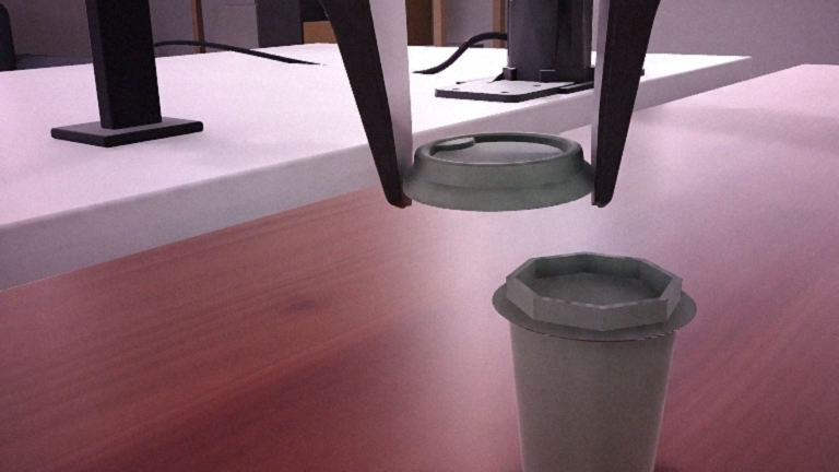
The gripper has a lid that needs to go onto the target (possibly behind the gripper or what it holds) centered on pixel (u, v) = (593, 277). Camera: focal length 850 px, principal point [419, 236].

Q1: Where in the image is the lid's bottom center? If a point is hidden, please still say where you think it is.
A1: [498, 185]

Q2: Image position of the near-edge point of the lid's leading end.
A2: [492, 212]

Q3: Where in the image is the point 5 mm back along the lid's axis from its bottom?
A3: [497, 159]

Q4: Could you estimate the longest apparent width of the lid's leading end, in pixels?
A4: 194

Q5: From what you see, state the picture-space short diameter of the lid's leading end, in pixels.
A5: 48

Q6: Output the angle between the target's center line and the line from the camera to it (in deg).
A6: 71.0

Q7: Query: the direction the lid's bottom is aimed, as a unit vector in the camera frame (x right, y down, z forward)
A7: [0.05, 0.95, 0.30]

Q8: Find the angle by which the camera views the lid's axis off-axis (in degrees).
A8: 75.7

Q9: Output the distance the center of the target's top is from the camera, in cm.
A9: 15.4 cm

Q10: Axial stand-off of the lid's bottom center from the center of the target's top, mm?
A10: 13.9 mm

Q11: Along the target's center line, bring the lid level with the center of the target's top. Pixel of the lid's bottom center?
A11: [498, 255]

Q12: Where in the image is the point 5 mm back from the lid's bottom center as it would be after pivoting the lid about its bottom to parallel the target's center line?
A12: [498, 159]

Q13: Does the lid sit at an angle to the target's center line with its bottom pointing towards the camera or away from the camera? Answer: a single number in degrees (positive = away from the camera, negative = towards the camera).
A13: +1.3

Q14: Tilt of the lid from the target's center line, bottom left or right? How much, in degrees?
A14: 1.2° right

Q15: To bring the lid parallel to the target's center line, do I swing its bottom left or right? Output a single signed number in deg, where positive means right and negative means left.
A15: -1.2

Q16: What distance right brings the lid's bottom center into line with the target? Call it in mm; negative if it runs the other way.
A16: +17.3

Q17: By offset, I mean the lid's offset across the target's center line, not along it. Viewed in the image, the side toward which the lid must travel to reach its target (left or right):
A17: Right

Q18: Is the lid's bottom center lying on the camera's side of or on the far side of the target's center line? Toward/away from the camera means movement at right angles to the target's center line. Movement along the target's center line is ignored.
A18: Far side

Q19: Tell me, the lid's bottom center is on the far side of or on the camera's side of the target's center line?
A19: Far side
